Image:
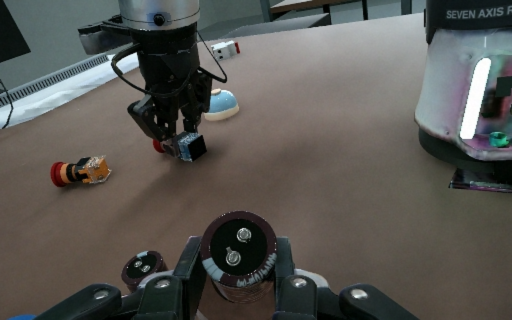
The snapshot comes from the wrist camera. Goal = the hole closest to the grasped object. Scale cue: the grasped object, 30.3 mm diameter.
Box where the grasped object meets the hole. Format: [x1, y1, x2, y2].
[180, 200, 300, 320]
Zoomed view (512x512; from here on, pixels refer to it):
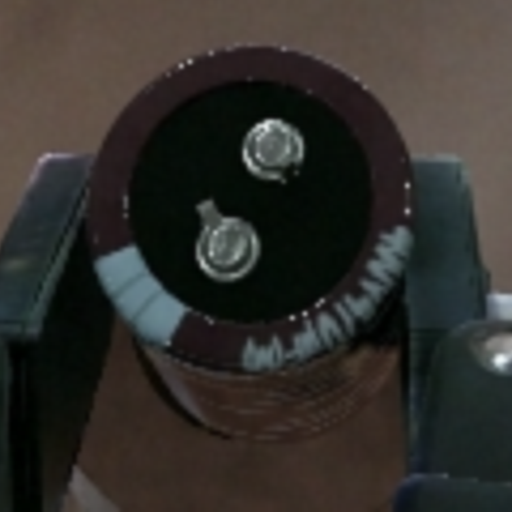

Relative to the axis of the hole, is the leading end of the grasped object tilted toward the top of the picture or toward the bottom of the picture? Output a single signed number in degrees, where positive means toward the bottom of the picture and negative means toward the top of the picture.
-1

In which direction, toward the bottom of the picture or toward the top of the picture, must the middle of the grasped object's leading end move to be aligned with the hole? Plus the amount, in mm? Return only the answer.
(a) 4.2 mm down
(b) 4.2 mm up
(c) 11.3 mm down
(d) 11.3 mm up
b

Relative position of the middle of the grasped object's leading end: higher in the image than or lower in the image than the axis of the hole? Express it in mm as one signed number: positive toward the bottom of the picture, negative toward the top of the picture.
4.2

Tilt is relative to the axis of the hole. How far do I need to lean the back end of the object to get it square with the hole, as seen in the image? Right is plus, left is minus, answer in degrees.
8°

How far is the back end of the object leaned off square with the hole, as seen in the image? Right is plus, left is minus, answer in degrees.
-8°
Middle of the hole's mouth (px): [255, 309]
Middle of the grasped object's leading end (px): [277, 308]
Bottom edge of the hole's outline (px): [251, 442]
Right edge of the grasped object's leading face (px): [407, 307]
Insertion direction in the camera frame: [-0.12, 0.52, 0.85]

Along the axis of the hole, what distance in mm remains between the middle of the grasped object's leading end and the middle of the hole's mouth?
Hard to tell from nearly end-on: roughly 14 to 35 mm. A look from the side would help.
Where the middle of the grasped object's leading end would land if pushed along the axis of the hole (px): [264, 343]
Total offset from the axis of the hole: 4.4 mm
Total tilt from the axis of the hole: 9 degrees
